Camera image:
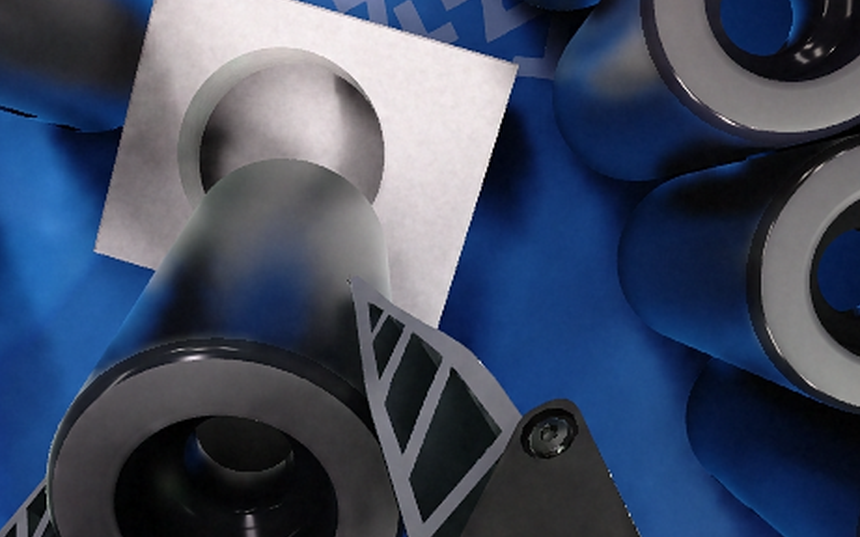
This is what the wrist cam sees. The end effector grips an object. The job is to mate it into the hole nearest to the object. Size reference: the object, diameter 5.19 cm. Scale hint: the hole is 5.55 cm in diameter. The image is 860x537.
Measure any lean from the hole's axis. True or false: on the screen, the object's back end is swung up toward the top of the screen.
False
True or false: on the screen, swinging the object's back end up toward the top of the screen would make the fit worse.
False
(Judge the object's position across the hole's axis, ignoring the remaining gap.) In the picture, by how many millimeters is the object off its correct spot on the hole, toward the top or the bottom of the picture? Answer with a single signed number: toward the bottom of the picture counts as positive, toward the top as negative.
+27 mm
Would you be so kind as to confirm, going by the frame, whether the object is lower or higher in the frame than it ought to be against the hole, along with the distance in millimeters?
Lower, 27 mm
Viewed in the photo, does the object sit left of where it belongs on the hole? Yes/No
No
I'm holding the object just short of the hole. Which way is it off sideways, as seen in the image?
Right.
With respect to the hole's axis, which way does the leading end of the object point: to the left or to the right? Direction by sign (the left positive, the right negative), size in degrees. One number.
4
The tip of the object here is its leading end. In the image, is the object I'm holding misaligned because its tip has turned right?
No
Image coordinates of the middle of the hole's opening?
[280, 156]
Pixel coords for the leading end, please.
[286, 257]
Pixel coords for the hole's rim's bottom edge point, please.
[281, 261]
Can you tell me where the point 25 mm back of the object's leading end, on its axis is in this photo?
[278, 292]
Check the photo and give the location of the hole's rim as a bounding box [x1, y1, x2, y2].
[177, 47, 384, 261]
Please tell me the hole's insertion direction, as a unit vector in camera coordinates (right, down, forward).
[0.08, -0.14, 0.99]
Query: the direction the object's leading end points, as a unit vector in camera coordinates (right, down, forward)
[0.00, -0.43, 0.90]
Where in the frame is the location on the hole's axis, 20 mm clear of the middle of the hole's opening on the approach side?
[266, 148]
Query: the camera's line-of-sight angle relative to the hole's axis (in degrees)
11
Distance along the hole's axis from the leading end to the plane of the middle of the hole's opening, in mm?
Unclear when looking along the axis: about 0 to 15 mm. A look from the side would settle it.
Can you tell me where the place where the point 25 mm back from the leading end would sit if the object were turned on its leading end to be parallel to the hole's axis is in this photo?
[269, 260]
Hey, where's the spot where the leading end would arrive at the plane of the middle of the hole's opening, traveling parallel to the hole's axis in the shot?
[292, 257]
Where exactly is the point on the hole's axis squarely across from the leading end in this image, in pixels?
[274, 152]
